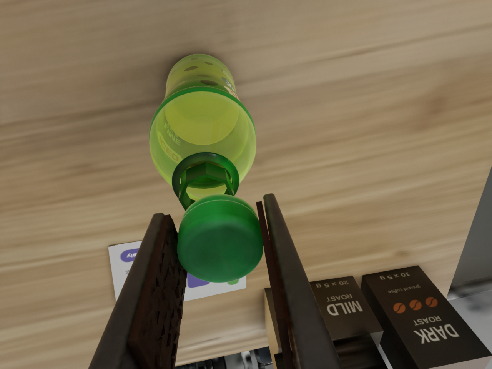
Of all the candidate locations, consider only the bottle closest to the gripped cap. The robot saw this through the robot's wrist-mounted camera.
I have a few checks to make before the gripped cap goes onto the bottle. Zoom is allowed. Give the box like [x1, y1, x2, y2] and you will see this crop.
[140, 140, 280, 280]
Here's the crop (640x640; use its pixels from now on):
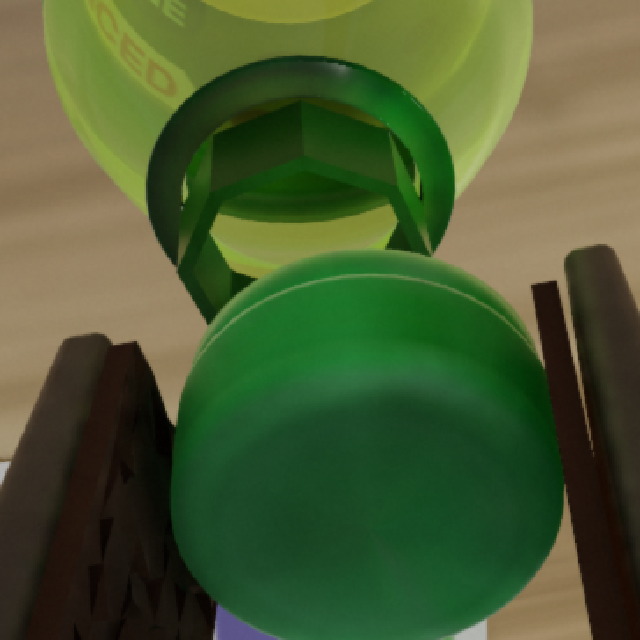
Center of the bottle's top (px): (306, 267)
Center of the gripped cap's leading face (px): (367, 395)
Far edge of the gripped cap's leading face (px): (376, 523)
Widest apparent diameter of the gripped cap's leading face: 354 px
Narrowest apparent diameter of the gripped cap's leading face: 275 px
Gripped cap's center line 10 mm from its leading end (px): (369, 478)
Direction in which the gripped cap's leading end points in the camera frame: [-0.08, -0.52, 0.85]
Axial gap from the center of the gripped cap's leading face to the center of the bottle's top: 23 mm
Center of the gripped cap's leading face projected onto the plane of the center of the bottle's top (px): (351, 243)
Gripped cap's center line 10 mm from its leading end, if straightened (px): (376, 477)
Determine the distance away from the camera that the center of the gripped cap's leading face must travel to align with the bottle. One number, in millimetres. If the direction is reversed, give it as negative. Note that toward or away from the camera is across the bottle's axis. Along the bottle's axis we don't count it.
2
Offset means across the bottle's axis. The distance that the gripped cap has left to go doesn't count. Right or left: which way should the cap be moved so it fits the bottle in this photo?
left
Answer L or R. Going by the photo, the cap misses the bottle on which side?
R
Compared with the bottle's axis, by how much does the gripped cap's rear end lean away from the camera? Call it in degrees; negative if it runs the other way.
0
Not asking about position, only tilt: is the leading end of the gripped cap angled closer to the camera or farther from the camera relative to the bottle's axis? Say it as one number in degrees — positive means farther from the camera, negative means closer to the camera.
0
